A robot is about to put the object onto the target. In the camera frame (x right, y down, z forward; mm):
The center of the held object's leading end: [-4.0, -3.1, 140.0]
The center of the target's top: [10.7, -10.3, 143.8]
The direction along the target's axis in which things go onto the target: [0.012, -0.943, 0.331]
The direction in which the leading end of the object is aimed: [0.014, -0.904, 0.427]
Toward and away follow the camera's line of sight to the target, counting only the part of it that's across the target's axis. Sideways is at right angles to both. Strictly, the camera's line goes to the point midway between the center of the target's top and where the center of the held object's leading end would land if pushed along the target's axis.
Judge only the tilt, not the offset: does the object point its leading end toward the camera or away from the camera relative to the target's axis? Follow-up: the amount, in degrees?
away, 6 deg

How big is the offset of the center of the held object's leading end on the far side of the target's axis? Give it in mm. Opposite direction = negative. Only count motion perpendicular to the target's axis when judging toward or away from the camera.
-2

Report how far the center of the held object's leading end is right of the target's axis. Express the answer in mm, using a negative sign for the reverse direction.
-15
